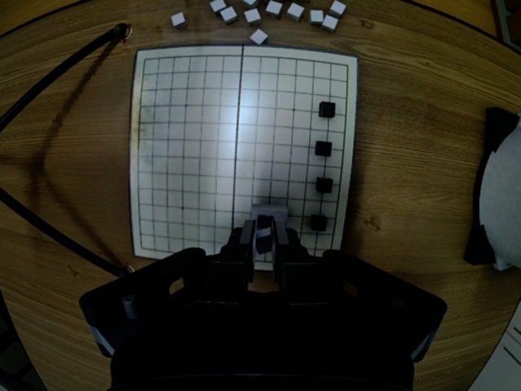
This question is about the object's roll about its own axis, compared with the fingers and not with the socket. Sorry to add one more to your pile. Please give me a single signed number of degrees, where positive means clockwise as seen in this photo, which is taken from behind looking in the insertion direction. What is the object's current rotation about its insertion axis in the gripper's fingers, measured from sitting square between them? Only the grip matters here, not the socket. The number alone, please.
-20.1

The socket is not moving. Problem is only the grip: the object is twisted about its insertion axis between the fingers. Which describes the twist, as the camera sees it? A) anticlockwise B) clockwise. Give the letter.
A

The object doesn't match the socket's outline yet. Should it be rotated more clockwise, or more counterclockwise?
It should be rotated more clockwise.
